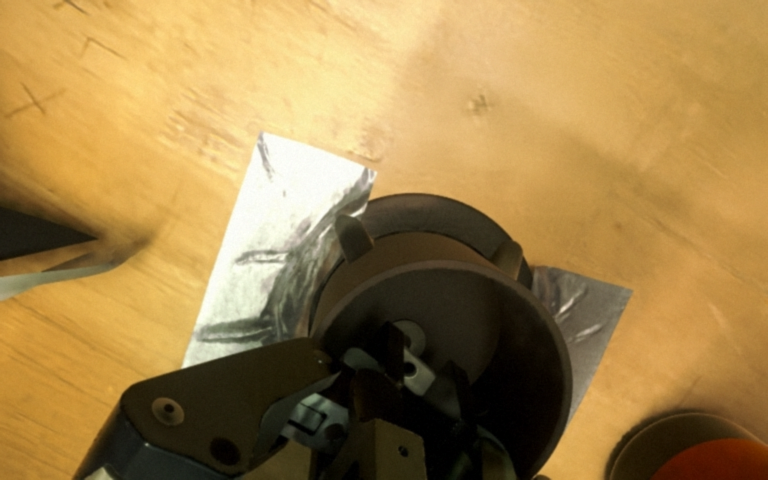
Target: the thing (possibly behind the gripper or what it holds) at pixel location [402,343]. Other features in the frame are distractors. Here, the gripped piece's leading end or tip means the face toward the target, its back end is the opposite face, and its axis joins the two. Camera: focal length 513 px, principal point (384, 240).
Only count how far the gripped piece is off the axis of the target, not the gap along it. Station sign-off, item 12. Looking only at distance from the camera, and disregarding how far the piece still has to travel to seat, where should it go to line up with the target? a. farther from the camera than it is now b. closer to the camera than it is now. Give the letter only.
a

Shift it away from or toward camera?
Away

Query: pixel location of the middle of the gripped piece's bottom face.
(407, 366)

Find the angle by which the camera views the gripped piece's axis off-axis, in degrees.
25

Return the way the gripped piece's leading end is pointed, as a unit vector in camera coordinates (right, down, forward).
[-0.05, -0.18, 0.98]

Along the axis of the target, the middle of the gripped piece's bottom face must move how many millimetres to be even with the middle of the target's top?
29 mm

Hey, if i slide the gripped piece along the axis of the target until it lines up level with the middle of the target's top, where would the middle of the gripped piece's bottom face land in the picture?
(400, 336)

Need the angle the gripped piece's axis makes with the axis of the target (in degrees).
0
